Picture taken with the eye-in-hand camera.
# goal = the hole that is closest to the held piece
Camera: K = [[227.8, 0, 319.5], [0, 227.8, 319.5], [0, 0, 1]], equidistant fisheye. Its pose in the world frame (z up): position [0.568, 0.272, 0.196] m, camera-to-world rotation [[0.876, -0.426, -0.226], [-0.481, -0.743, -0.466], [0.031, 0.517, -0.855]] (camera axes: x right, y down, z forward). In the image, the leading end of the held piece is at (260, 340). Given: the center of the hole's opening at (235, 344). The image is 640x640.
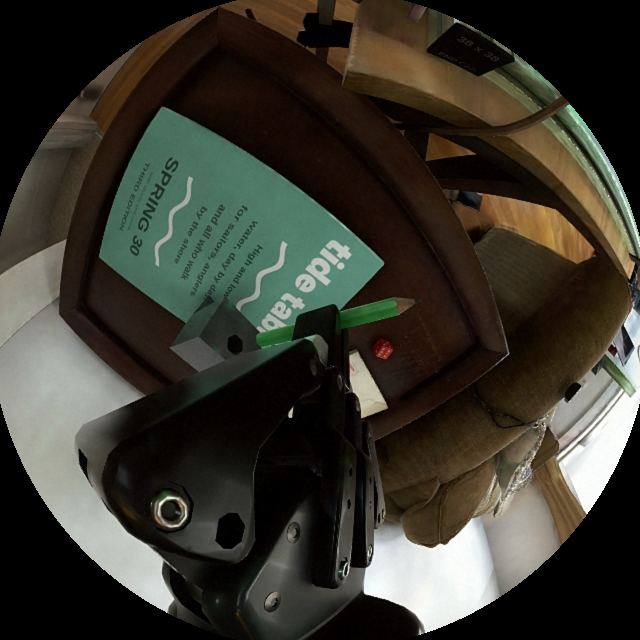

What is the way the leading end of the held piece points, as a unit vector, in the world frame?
[-0.97, 0.09, -0.22]
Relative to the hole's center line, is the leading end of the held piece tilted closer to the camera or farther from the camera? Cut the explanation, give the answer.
closer
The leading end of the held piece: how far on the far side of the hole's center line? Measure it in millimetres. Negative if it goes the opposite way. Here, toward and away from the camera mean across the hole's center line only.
8.9
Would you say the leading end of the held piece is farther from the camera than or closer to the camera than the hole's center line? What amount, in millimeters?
8.9 mm farther
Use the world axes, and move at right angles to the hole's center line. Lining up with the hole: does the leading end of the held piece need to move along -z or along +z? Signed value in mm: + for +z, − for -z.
6.4
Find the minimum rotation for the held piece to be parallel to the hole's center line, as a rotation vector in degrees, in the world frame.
[-2, -8, 5]
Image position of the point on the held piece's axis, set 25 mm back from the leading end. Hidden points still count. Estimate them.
(297, 331)
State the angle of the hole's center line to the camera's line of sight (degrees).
37.3
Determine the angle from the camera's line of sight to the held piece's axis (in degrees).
52.9
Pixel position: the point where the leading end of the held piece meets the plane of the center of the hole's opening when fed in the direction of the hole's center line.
(246, 343)
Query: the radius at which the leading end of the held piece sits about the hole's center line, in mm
9.0
